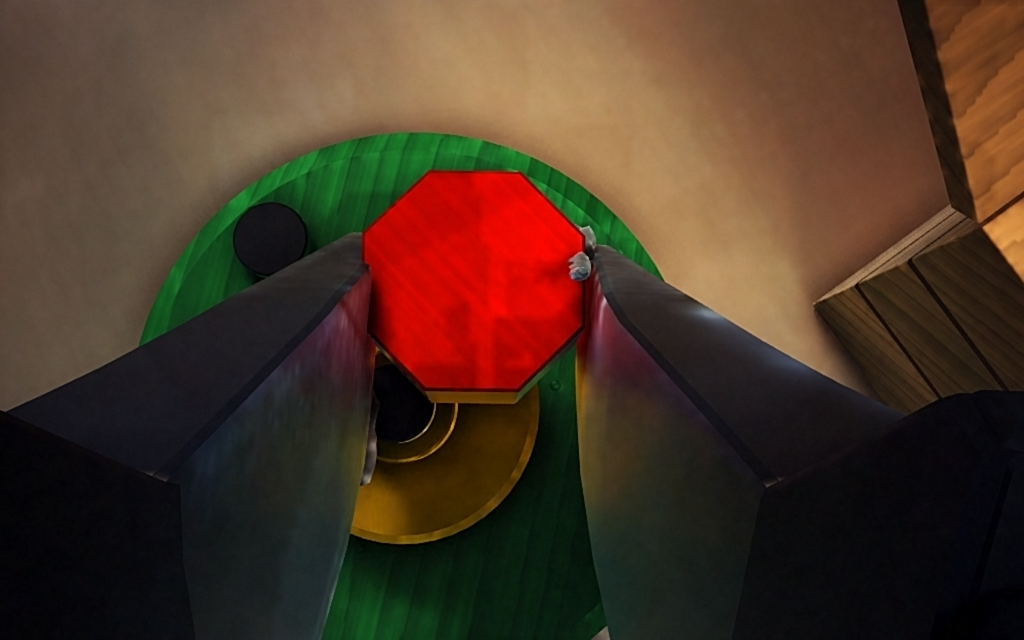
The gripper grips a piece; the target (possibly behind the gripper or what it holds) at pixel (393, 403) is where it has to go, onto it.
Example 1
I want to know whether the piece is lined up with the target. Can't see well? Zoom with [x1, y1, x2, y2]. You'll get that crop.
[260, 120, 680, 540]
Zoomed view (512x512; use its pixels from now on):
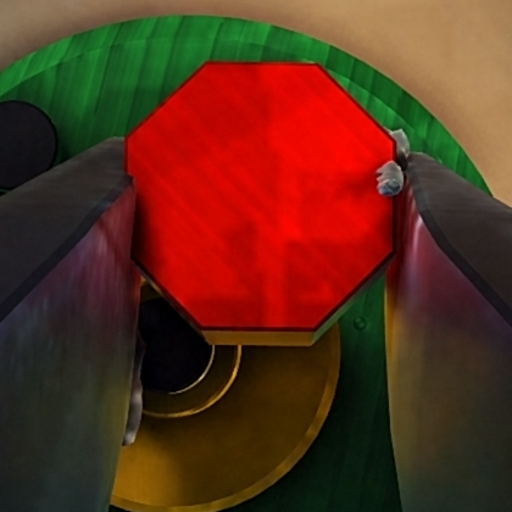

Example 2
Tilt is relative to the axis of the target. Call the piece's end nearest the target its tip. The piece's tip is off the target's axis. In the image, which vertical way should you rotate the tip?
Up

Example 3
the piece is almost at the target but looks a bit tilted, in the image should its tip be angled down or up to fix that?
its tip should be angled up.

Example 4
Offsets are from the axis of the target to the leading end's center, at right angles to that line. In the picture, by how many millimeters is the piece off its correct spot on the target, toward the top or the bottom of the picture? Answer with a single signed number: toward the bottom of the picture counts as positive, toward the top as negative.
-9.9 mm

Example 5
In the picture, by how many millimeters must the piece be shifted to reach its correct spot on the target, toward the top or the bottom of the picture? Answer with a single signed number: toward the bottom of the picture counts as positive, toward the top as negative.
+9.9 mm

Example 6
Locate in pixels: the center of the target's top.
(163, 345)

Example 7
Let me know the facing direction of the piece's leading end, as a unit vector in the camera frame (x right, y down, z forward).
[-0.02, 0.14, 0.99]

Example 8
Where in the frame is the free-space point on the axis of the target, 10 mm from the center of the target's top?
(151, 340)

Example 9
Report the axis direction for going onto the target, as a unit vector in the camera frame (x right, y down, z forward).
[-0.01, 0.10, 0.99]

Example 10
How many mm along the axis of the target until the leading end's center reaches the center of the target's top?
Hard to tell when looking along the axis: about 0 to 3 mm. A side view would help.

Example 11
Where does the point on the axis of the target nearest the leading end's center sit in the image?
(162, 344)

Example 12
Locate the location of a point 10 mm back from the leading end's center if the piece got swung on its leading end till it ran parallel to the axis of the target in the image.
(258, 210)

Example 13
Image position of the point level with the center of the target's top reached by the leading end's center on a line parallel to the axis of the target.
(261, 226)
